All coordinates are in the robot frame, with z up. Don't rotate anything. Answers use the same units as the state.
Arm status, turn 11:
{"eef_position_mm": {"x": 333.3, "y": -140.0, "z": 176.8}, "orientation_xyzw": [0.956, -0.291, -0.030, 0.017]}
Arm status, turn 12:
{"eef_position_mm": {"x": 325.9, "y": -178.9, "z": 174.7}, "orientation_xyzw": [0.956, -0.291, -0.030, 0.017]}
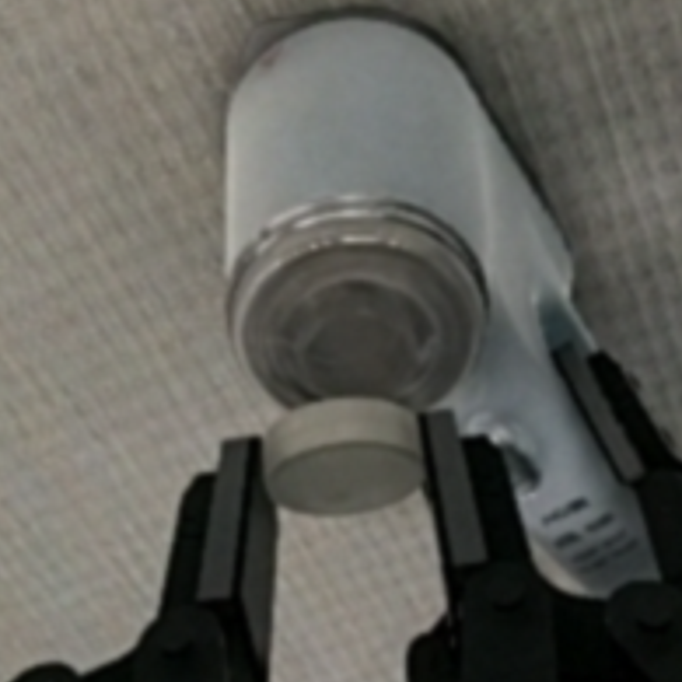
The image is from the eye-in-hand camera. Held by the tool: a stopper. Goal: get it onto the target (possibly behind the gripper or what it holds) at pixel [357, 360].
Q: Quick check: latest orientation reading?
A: [0.956, -0.291, -0.030, 0.017]
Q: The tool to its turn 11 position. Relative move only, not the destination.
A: {"x": 7.4, "y": 38.9, "z": 2.1}
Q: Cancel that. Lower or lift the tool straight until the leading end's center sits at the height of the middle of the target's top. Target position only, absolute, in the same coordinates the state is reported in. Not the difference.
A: {"x": 325.9, "y": -178.9, "z": 162.1}
